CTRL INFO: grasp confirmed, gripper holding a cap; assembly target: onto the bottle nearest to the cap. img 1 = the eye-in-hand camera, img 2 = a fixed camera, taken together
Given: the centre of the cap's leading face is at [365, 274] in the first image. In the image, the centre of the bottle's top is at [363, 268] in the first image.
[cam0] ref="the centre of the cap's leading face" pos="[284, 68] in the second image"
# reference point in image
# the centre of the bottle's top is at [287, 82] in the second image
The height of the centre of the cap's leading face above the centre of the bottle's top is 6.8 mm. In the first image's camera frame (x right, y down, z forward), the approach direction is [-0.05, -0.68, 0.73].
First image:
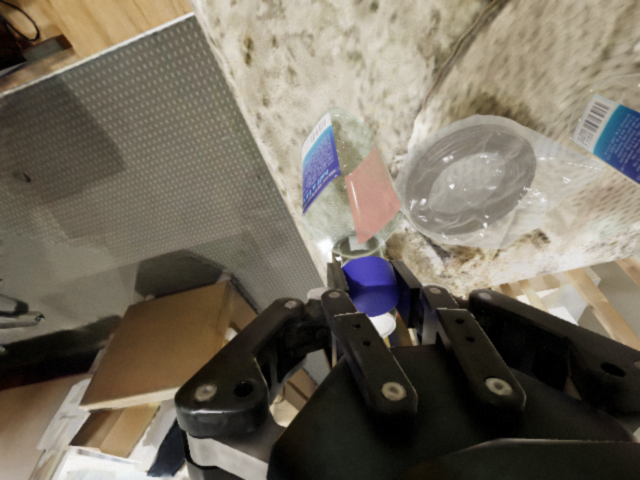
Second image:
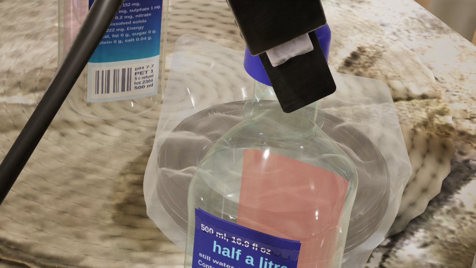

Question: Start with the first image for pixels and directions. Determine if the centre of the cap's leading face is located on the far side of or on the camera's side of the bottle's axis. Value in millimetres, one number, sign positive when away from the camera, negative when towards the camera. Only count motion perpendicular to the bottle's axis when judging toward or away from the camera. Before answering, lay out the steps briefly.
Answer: The first image: leading end at [365, 274], bottle at [363, 268]
The second image: leading end at [284, 68], bottle at [287, 82]
Let g be the gap along the axis, d the offset away from the first image's camera, and s the offset to the right in the first image
s ≈ 0.2 mm
In the first image it looks 3.8 mm out along the axis: 0.76 g + 0.65 d = 3.8
In the second image it looks -1.9 mm across the axis (right is positive): 0.85 d - 0.53 s = -1.9
Solving: g = 6.8 mm, d = -2.1 mm
=> -2.1

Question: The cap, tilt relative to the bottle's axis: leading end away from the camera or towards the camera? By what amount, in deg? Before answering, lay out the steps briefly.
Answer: If it were straight, the cap would be seen about 51° from end-on
It's seen about 52° from end-on
Its back end leans 52 - 51 = 1° away from the camera, so its leading end points towards the camera
=> 1° towards
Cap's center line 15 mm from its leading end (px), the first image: [370, 296]
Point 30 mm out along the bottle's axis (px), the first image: [372, 312]
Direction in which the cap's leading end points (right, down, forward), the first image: [-0.06, -0.69, 0.72]
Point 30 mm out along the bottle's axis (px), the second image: [296, 13]
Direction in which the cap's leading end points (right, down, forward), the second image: [-0.10, 0.83, 0.55]
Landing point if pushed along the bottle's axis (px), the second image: [282, 83]
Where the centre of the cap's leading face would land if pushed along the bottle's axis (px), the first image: [363, 265]

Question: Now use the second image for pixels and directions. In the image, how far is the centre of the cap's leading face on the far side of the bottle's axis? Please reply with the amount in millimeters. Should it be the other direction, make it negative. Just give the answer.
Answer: -0.9
